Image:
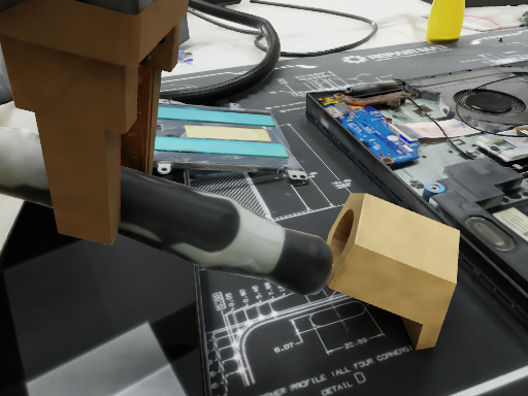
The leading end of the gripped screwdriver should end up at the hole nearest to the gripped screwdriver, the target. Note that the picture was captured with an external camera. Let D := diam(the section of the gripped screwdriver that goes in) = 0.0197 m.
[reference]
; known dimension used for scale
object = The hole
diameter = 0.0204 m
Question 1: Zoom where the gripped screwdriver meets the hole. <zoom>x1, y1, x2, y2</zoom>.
<zoom>80, 96, 380, 396</zoom>
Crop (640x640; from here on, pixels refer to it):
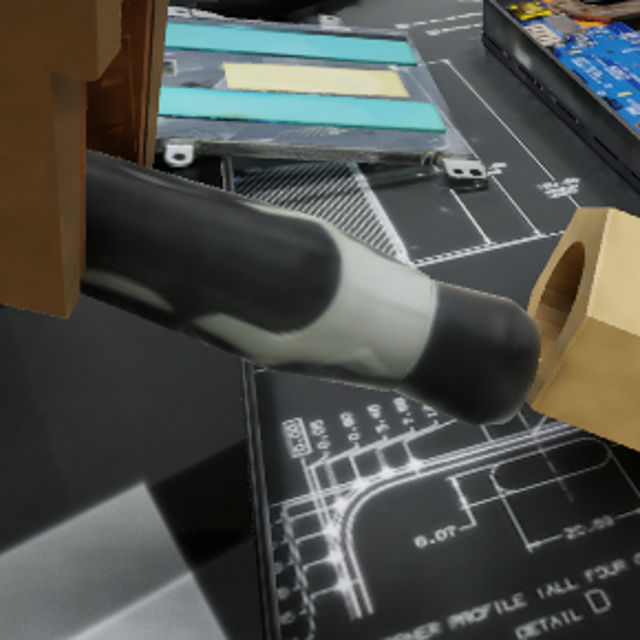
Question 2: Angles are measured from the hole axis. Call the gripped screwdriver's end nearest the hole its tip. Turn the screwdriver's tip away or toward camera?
toward
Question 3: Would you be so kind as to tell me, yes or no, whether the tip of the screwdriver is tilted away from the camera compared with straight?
Yes
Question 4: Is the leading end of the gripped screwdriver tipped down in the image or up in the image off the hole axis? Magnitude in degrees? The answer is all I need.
Up, 1.4°
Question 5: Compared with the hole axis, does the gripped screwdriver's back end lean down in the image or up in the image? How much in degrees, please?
Down, 1.4°
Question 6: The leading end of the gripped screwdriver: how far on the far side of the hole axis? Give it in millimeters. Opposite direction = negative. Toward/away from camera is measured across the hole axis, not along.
-12.6
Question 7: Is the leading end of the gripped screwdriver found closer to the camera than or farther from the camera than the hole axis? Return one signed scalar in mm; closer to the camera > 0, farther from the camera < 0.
12.6
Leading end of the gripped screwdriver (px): (515, 370)
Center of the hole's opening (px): (555, 301)
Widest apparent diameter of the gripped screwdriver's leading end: 117 px
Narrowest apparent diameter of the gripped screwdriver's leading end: 43 px
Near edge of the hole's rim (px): (573, 305)
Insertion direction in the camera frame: [0.93, 0.37, 0.04]
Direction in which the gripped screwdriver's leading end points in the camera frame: [0.92, 0.35, 0.18]
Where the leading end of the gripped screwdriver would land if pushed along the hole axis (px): (548, 383)
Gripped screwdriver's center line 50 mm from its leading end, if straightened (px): (184, 242)
